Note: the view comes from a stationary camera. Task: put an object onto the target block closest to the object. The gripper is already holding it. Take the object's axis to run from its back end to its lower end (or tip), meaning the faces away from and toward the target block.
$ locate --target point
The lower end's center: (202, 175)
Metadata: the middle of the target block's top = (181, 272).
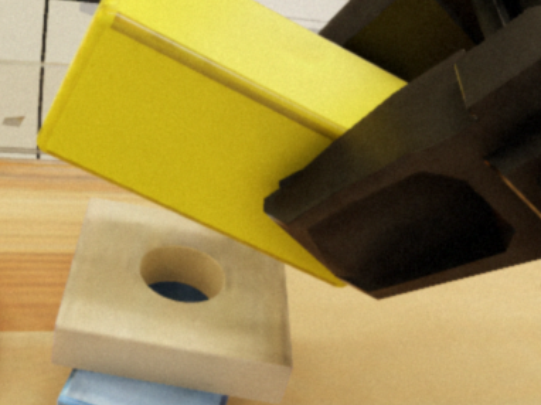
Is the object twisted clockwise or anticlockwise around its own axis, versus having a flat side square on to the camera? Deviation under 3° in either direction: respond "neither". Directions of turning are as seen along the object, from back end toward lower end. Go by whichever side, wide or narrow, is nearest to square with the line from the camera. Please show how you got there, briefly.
Across its lower end, its midline runs from (52, 103) to (340, 241)
Square to the camera, that would run from (69, 82) to (336, 268)
So it's rolled about 16° anticlockwise
Final answer: anticlockwise
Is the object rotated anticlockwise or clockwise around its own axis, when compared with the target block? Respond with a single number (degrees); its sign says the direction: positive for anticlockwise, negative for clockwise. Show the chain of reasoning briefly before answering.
Across its lower end, its midline runs from (52, 103) to (340, 241)
Matched to the target block, that would run from (51, 106) to (340, 238)
So it's rolled about 1° clockwise
Final answer: -1
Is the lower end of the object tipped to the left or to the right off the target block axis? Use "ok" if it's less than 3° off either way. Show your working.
Lower end at (202, 175)
20 mm back along its center line: (257, 96)
If it were straight, that would be at (224, 77)
The difference has a component of 36.5 px to the right
At about 5.91 px/mm, that's 36.5 / 5.91 = 6.2 mm
Its back end leans asin(6.2 / 20) = 18° that way, so its lower end points to the left
Final answer: left
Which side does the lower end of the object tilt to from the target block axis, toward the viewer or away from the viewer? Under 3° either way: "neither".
away
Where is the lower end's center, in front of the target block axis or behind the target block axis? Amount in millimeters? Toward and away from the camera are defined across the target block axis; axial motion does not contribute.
0.3 mm in front
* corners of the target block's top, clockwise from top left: (89, 194), (284, 229), (295, 368), (50, 326)
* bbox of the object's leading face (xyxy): [30, 62, 342, 295]
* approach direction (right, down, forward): [-0.17, 0.81, 0.55]
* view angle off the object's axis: 54°
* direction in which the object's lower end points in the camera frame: [-0.45, 0.65, 0.62]
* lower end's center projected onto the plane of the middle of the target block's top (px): (181, 273)
